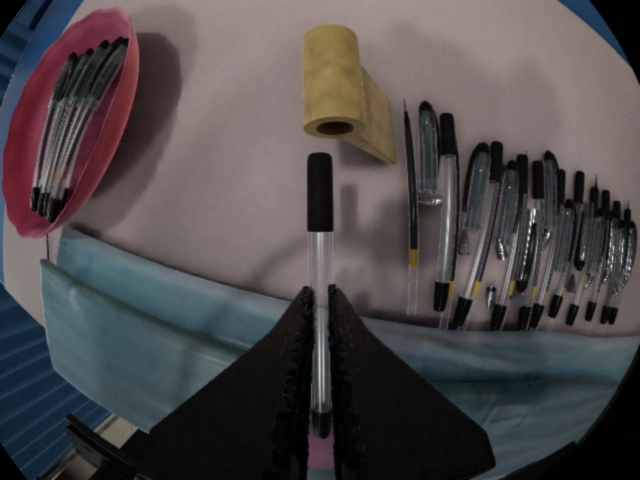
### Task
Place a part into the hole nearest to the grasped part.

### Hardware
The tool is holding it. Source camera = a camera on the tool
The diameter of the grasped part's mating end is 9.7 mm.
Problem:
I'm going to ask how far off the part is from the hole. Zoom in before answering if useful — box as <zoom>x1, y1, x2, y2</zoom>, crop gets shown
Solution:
<zoom>260, 100, 400, 240</zoom>
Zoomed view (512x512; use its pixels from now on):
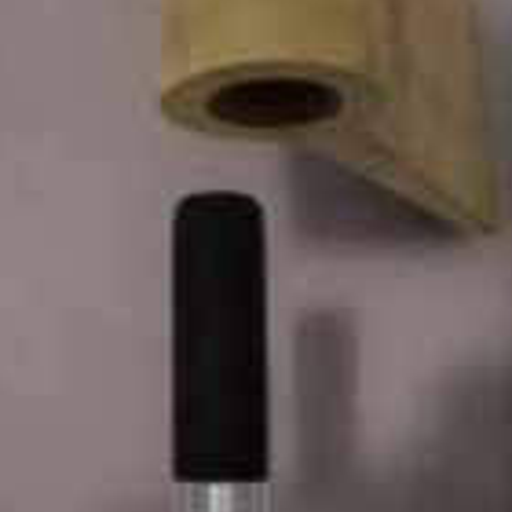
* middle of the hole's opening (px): [273, 104]
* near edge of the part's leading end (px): [216, 189]
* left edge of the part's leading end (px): [173, 202]
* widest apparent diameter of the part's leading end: 90 px
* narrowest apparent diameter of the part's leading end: 24 px
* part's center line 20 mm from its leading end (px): [220, 396]
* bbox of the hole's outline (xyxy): [203, 78, 343, 127]
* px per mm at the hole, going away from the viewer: 3.5
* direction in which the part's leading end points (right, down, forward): [-0.01, -1.00, -0.06]

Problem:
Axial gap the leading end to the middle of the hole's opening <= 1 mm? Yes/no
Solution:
no
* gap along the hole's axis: 10 mm
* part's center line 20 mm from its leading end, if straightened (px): [224, 396]
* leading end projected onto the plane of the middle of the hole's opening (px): [215, 114]

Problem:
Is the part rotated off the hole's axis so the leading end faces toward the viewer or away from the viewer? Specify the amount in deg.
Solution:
0°

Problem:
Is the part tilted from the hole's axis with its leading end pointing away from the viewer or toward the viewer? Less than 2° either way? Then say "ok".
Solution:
ok

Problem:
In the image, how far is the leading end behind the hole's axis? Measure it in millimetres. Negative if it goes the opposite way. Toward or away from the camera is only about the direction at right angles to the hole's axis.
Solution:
2

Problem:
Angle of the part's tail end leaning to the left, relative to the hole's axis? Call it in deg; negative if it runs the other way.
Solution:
1

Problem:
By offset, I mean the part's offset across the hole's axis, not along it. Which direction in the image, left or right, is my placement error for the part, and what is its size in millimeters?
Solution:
Left, 6 mm

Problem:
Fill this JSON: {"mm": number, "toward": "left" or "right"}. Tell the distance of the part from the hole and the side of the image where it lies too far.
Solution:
{"mm": 6, "toward": "left"}
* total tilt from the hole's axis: 1°
